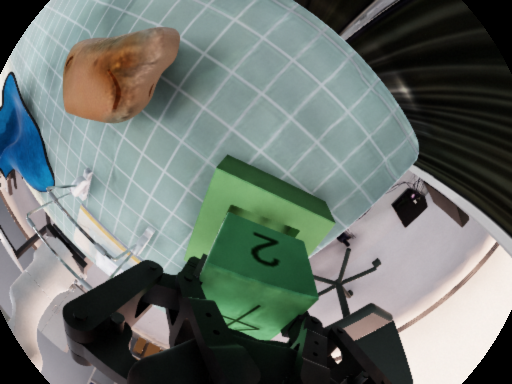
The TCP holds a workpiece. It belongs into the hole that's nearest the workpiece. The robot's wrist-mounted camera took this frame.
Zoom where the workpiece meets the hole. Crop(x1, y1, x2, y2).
crop(110, 100, 340, 330)
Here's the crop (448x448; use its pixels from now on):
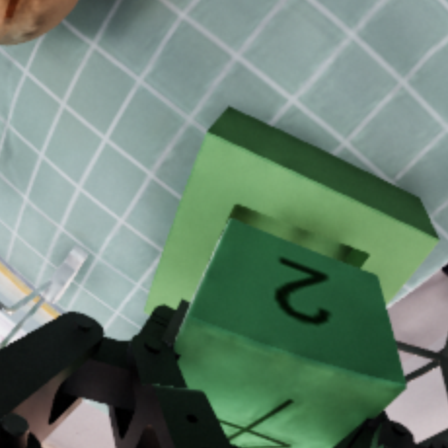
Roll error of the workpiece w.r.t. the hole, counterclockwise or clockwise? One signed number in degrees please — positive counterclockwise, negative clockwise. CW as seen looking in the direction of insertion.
-1
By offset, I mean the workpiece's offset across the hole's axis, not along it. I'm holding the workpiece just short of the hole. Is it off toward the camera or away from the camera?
It's off toward the camera.
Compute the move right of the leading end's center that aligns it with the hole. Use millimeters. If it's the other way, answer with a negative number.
-0.5
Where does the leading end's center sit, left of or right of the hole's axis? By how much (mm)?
Right, 0.5 mm
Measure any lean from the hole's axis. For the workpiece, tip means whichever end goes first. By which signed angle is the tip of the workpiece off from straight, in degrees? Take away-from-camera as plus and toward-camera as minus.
+6°
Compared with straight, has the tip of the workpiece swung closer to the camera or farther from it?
farther
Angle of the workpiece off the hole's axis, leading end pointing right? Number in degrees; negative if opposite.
0
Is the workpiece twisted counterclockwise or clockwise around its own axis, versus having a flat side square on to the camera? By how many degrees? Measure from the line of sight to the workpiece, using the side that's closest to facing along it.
Clockwise, 19°
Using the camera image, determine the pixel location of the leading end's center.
(270, 306)
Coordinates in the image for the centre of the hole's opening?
(273, 281)
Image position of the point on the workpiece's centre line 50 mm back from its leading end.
(258, 392)
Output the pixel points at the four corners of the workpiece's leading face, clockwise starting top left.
(234, 208), (378, 274), (298, 377), (177, 328)
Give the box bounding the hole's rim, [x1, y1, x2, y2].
[190, 196, 370, 343]
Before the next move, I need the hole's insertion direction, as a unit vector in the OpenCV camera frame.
[0.08, -0.43, 0.90]
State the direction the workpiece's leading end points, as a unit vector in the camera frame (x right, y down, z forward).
[0.06, -0.33, 0.94]
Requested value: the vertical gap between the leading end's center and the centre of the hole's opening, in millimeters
33.0 mm
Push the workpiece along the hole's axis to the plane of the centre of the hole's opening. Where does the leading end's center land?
(277, 262)
